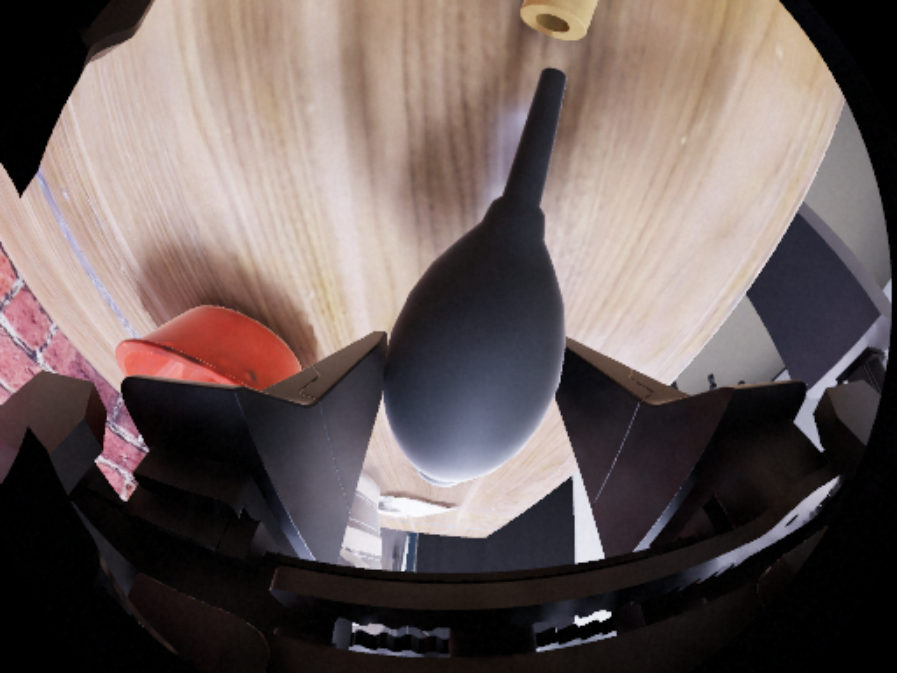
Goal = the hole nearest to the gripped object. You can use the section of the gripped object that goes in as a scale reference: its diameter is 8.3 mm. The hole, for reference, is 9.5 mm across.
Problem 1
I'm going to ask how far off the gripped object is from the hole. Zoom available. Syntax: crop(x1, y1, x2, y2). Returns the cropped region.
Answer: crop(420, 0, 640, 220)
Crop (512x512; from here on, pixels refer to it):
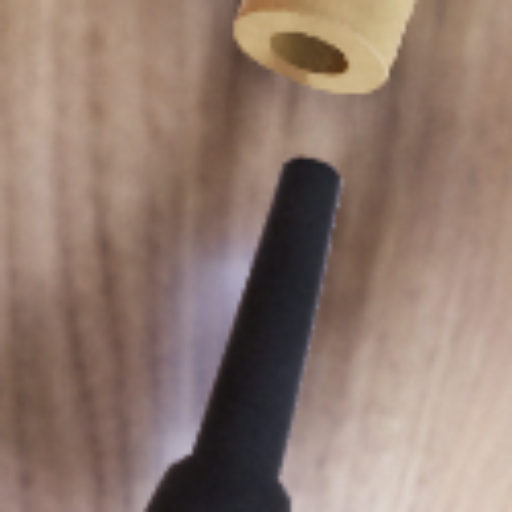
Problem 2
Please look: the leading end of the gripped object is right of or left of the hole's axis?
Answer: right
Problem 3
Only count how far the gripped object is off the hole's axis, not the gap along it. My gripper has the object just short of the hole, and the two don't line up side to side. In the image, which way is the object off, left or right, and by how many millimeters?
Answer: Right, 4.9 mm
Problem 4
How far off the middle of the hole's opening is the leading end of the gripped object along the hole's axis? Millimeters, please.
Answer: 16.5 mm
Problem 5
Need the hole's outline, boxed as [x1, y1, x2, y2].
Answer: [269, 31, 349, 75]
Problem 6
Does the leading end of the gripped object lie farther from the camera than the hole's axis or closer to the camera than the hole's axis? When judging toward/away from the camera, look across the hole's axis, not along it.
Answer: closer
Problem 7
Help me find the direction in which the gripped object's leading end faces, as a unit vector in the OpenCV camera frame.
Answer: [0.21, -0.86, -0.47]
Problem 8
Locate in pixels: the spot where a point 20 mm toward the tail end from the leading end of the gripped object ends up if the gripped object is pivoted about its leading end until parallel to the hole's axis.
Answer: (254, 321)
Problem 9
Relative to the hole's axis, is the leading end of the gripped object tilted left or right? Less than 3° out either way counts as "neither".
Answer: left
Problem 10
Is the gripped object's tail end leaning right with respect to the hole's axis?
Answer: yes
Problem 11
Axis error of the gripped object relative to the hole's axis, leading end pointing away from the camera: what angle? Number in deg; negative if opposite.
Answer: -2
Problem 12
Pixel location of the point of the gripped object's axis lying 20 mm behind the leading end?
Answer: (273, 328)
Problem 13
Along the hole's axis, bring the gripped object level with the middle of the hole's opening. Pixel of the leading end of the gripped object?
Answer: (356, 54)
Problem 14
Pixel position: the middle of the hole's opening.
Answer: (309, 53)
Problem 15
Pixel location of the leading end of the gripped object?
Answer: (314, 165)
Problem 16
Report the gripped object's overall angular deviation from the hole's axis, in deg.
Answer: 6
